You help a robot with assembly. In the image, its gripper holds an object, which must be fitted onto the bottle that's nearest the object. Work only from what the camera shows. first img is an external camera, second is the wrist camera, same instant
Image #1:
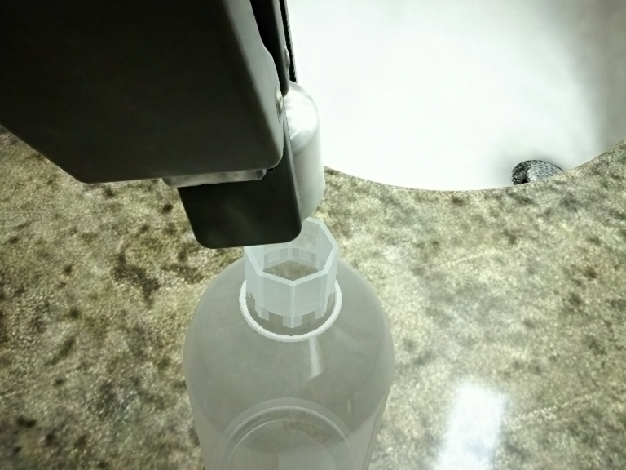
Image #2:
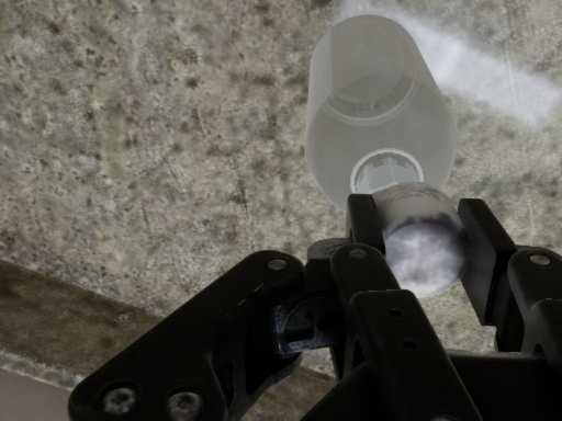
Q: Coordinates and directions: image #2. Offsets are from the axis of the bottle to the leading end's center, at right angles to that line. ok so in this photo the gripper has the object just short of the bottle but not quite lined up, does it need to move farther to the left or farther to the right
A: farther to the left
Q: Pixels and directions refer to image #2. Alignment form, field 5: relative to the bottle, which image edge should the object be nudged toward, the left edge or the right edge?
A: Left edge
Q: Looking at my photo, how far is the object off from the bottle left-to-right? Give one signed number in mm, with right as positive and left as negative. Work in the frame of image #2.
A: +4.6 mm
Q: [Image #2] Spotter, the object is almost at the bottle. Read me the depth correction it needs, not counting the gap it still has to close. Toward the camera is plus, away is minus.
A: -5.6 mm
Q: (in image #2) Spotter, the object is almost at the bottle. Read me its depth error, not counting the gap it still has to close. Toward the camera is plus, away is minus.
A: +5.6 mm
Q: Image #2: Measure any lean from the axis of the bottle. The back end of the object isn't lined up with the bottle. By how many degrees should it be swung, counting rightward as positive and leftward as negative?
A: -2.3°
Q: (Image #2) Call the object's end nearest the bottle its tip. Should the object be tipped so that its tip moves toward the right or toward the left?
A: Its tip should move toward the right.
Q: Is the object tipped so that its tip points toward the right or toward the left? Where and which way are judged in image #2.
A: Its tip points toward the left.
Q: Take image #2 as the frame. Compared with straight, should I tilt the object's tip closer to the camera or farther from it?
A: Closer to the camera.
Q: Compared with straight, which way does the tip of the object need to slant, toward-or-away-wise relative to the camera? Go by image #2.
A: Toward the camera
